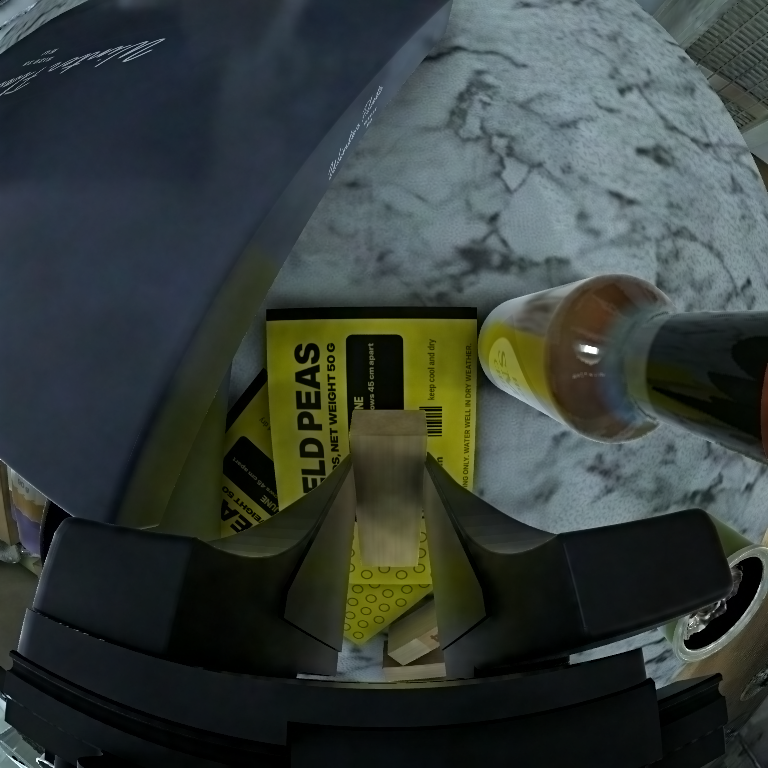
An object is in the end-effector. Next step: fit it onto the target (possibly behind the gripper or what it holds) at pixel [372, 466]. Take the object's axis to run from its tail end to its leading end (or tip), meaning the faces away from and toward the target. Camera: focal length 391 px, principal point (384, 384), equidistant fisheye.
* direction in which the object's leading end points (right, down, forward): [0.02, -0.50, 0.87]
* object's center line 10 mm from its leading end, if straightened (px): (388, 496)
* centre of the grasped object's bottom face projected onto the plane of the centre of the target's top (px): (391, 456)

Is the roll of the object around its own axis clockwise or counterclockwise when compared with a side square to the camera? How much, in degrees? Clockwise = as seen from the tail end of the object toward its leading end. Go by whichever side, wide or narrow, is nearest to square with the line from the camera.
counterclockwise, 1.0 degrees
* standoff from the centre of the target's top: 39.1 mm

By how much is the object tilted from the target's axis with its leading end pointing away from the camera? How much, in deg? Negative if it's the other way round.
-22.2

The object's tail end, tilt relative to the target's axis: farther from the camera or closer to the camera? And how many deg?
farther, 22.2 degrees
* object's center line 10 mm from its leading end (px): (389, 504)

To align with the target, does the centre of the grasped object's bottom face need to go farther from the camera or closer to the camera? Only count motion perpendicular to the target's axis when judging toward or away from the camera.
farther

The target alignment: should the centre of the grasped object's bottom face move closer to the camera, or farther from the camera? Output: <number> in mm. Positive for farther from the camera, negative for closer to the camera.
6.5
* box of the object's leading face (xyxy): [352, 408, 425, 541]
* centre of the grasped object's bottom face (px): (389, 486)

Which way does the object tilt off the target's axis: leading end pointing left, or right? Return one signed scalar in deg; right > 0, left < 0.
-3.1

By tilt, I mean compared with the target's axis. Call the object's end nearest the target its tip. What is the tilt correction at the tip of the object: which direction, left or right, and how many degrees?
Right, 3.1°

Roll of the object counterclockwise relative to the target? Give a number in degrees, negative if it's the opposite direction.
-0.8
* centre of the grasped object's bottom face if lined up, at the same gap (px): (366, 497)
